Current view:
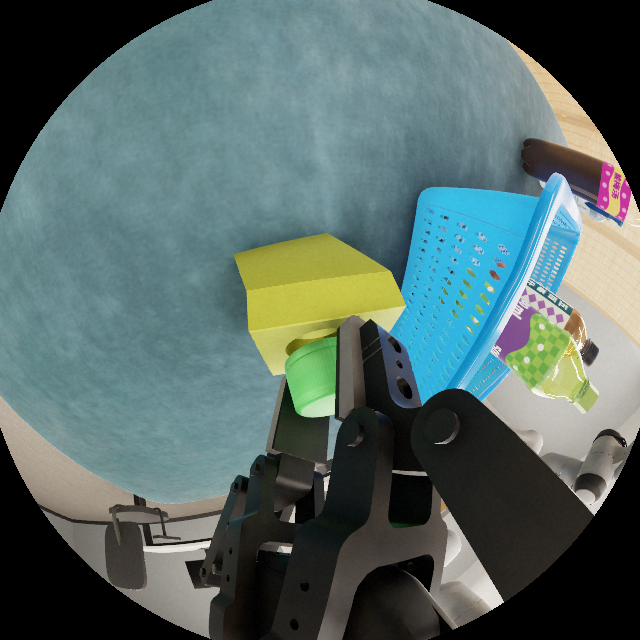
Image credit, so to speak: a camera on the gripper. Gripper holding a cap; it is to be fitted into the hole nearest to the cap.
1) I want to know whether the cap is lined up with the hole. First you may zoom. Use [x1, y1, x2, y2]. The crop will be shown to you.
[210, 270, 370, 430]
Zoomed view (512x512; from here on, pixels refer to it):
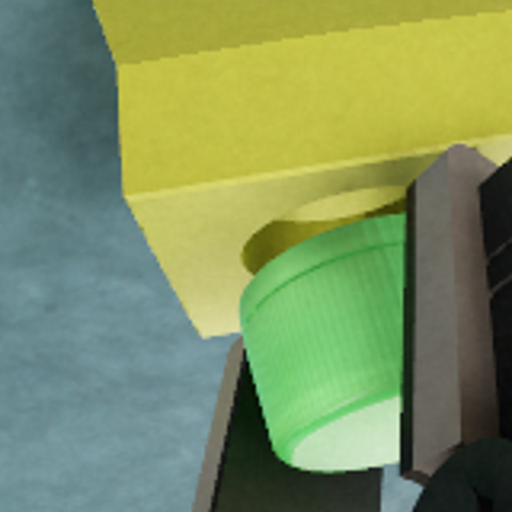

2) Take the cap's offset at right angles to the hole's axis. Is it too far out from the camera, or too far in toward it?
Too far in toward the camera, 11.1 mm.

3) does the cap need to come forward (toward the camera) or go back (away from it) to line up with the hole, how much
back, 11.1 mm

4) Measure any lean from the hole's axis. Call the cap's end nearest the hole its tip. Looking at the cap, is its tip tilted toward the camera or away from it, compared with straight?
away

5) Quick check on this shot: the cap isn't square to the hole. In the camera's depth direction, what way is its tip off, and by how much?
Away from the camera, 8.8°

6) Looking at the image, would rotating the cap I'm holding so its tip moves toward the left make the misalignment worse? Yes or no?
Yes

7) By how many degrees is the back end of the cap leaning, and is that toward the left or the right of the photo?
3.7°, toward the right.

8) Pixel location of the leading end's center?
(364, 287)

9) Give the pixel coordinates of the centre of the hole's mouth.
(356, 241)

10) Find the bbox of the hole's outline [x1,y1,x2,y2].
[241, 186, 468, 285]

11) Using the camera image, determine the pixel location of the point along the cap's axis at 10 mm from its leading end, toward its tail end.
(387, 362)

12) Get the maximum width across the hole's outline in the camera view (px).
233

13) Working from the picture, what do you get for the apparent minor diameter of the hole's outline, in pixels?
87

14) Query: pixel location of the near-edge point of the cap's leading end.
(348, 221)

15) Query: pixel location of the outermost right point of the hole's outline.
(469, 215)

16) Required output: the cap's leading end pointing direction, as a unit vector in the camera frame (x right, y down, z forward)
[-0.25, -0.76, 0.59]

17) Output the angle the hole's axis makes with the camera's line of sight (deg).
68.4

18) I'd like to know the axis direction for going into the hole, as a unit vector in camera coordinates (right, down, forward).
[-0.20, -0.86, 0.47]

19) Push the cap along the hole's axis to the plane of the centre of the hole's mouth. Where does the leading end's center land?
(347, 210)

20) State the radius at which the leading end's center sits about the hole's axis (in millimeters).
11.1
